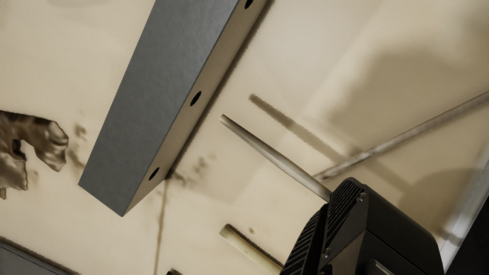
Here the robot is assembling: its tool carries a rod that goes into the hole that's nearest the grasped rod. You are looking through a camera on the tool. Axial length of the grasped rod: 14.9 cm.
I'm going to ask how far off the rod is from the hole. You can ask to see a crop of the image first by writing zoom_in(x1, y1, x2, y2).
zoom_in(150, 50, 290, 190)
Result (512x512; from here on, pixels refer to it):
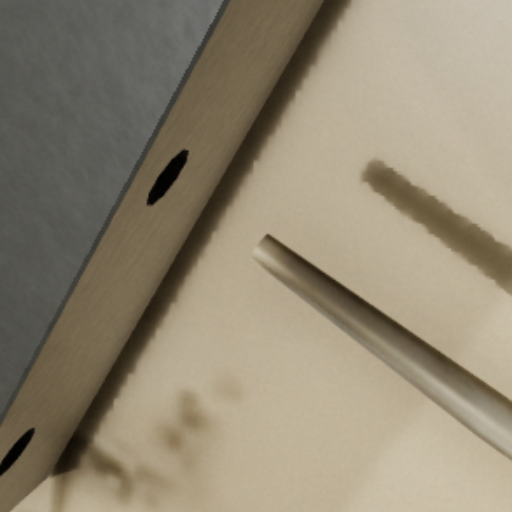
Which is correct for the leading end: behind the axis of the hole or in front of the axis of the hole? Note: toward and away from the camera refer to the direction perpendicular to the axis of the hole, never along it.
in front
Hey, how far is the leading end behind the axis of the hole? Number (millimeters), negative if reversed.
-2
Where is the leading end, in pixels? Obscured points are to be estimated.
(259, 246)
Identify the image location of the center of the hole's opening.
(167, 177)
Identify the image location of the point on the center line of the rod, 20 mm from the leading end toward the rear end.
(387, 339)
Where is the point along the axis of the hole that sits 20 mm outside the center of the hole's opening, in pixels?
(293, 267)
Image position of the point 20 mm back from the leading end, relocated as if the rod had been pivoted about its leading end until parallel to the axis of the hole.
(388, 338)
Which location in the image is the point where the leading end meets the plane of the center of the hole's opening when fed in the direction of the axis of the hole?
(163, 177)
